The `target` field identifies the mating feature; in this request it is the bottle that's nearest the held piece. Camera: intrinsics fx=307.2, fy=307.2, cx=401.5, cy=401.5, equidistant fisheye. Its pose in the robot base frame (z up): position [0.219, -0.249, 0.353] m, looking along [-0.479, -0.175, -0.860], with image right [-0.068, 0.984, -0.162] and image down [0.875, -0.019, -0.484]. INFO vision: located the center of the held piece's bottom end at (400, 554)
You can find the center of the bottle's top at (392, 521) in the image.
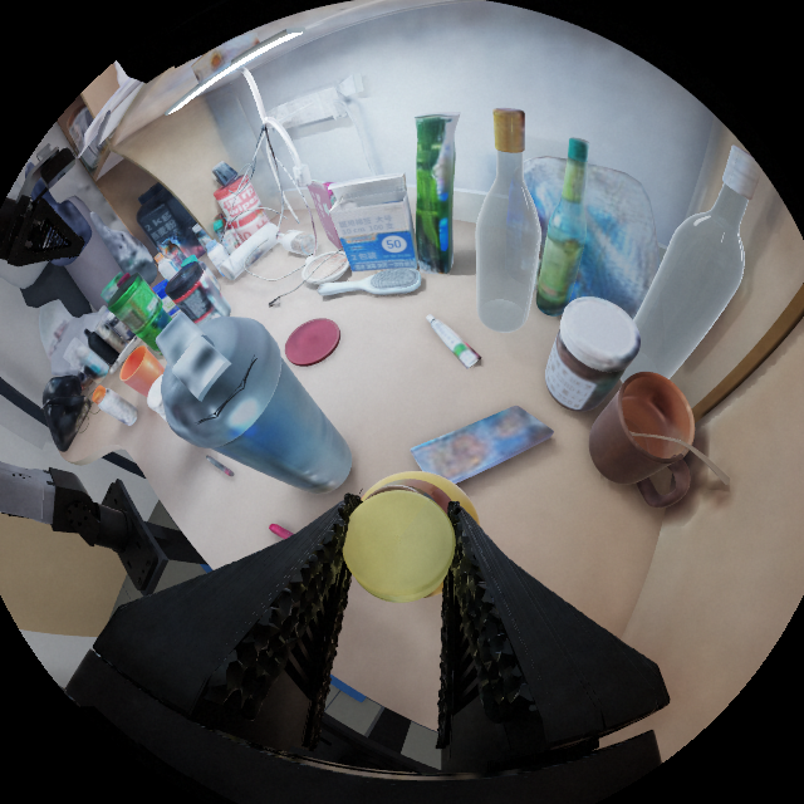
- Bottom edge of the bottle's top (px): (392, 558)
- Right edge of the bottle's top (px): (430, 520)
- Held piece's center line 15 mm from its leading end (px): (398, 541)
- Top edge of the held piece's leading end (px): (400, 509)
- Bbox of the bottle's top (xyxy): [357, 485, 430, 557]
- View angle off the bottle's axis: 13°
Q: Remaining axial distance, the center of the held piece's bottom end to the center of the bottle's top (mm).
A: Hard to tell when looking along the axis: probably 0 to 12 mm. A look from the side would settle it.
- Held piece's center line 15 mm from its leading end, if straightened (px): (390, 553)
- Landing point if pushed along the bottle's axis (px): (403, 554)
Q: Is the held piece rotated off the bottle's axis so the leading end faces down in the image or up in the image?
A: Down
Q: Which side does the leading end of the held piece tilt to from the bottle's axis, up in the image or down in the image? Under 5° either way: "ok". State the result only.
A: Down
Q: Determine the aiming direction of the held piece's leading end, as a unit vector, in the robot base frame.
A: [0.23, -0.12, -0.97]
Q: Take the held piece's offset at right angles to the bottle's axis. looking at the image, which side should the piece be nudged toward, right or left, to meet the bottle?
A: left
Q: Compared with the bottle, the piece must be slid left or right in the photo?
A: Left
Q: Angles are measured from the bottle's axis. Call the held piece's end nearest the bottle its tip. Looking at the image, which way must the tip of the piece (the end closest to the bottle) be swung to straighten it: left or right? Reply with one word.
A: right
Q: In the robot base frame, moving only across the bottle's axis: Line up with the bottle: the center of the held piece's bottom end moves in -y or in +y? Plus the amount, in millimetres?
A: -y, 4 mm
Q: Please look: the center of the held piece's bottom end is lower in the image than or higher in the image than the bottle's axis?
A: Lower
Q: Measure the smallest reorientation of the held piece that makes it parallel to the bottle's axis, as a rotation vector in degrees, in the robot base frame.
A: [7, 13, 0]
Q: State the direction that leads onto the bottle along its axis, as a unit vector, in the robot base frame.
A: [0.00, 0.00, -1.00]
